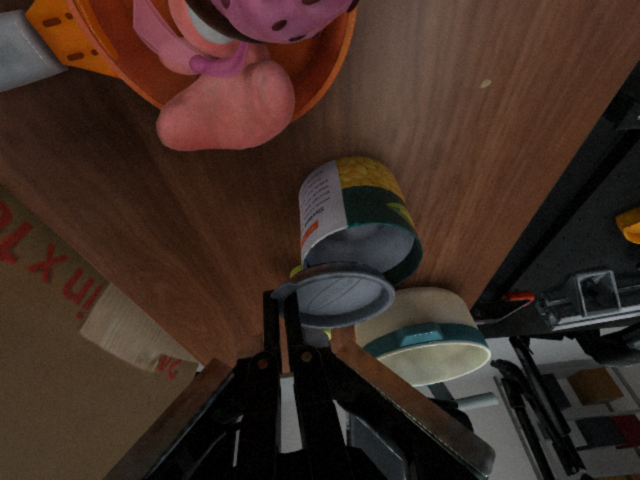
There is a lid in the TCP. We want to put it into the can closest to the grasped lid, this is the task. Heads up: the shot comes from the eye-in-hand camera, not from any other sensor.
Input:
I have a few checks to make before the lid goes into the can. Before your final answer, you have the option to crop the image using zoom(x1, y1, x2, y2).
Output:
zoom(200, 160, 470, 430)
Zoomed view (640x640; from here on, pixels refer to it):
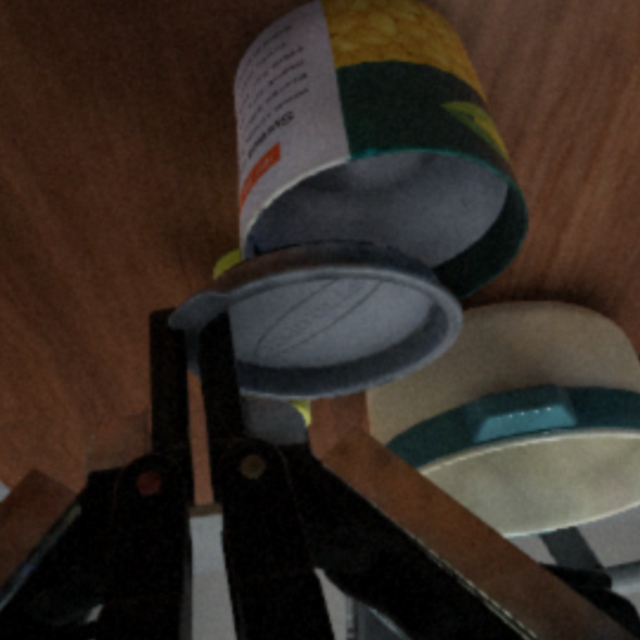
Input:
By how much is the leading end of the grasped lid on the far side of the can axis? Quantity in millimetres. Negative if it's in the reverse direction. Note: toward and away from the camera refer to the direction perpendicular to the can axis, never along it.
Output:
17
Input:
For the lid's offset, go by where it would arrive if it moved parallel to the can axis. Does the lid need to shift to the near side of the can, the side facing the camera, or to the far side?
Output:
near
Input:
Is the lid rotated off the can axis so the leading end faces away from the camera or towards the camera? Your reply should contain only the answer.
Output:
Towards
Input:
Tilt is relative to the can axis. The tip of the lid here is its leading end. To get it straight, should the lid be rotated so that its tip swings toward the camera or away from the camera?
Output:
Away from the camera
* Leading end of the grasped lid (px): (316, 309)
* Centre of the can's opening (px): (384, 248)
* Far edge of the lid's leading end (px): (329, 363)
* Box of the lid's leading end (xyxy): [190, 236, 441, 365]
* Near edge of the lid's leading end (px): (299, 239)
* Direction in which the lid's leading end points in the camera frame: [-0.08, -0.76, 0.64]
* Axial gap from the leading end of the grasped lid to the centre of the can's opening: 3 mm
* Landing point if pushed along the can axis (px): (315, 298)
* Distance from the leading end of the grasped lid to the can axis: 24 mm
